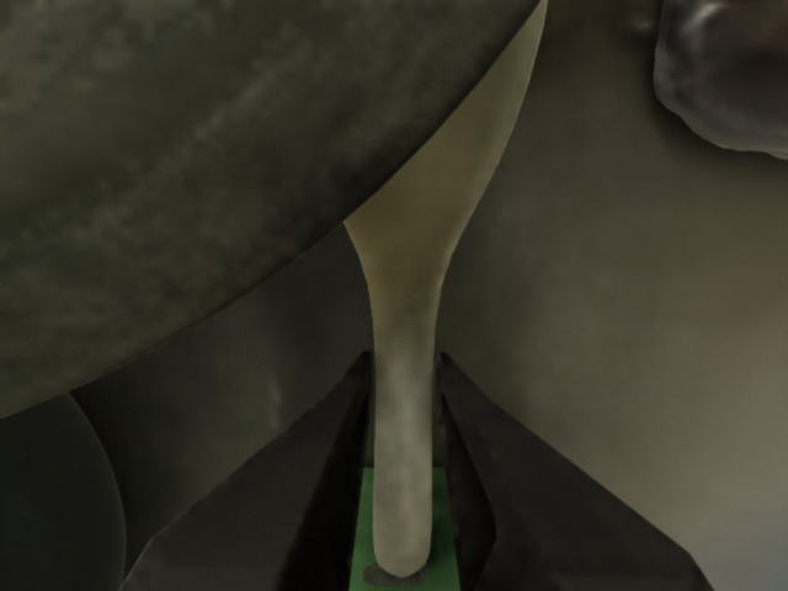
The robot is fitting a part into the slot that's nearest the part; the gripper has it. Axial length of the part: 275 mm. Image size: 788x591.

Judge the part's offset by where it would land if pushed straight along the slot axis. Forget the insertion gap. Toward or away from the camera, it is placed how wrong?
Too far away from the camera
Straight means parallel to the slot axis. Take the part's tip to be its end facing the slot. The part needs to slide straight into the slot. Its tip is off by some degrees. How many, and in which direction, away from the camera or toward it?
6 degrees, away from the camera.
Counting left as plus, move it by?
3.5 mm
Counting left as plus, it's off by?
-3.5 mm
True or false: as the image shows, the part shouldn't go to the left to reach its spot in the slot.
False
